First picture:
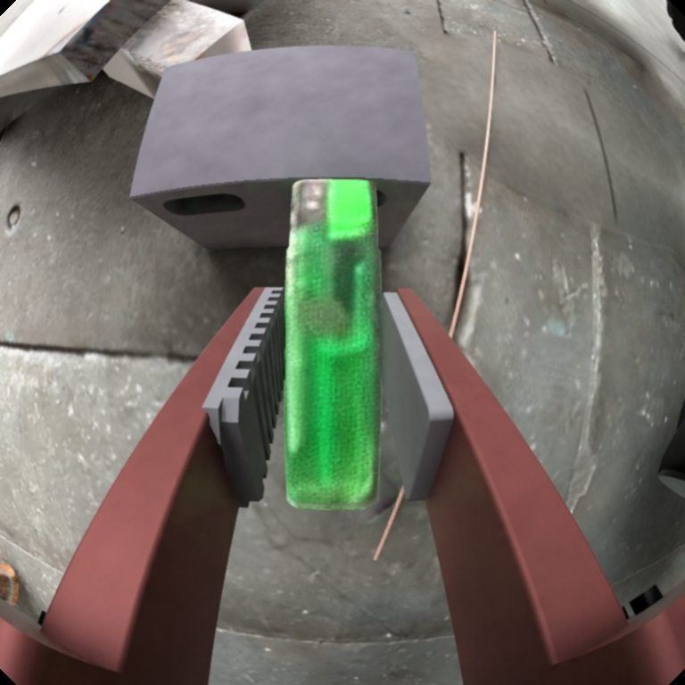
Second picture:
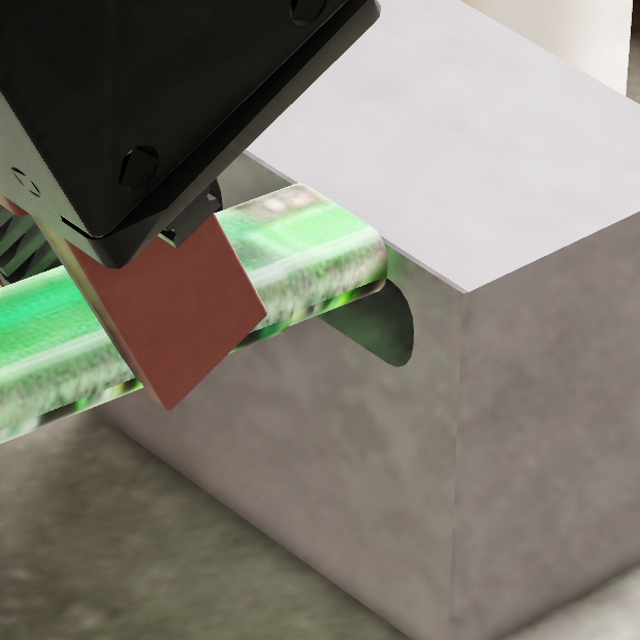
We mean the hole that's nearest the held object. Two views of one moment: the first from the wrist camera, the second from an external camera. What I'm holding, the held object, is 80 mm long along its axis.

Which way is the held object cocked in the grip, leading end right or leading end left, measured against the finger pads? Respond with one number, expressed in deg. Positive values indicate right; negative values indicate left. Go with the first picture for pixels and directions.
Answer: -0.2

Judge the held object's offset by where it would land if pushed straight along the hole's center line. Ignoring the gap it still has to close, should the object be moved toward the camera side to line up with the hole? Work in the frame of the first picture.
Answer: No

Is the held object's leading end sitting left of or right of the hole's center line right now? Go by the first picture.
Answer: left

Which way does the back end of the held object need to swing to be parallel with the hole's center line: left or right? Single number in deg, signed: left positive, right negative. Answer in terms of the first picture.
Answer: 0.0

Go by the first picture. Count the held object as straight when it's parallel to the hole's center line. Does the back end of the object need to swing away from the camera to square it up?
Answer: Yes

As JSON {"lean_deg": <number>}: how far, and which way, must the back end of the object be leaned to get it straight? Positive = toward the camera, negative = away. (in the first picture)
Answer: {"lean_deg": -3.7}

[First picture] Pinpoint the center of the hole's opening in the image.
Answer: (341, 198)

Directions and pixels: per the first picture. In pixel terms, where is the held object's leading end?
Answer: (334, 189)

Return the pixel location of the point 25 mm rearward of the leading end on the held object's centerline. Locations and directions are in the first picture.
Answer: (333, 280)

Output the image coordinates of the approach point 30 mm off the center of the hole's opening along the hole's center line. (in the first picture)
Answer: (341, 300)

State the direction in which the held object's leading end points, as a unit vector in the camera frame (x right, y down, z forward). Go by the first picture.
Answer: [0.00, -1.00, 0.04]

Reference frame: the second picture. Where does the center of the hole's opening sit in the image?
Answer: (352, 298)

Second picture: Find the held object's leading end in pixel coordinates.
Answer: (336, 237)

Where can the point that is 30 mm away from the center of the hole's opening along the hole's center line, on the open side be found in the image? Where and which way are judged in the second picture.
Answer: (188, 374)

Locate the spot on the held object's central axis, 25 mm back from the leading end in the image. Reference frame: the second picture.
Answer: (199, 289)

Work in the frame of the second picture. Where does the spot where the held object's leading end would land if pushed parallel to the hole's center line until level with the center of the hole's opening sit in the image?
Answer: (344, 233)

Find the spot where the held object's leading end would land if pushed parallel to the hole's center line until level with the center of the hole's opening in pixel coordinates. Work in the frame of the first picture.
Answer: (334, 184)

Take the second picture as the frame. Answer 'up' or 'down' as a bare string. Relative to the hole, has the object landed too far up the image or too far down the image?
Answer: up

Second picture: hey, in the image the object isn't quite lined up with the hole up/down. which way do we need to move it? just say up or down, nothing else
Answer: down
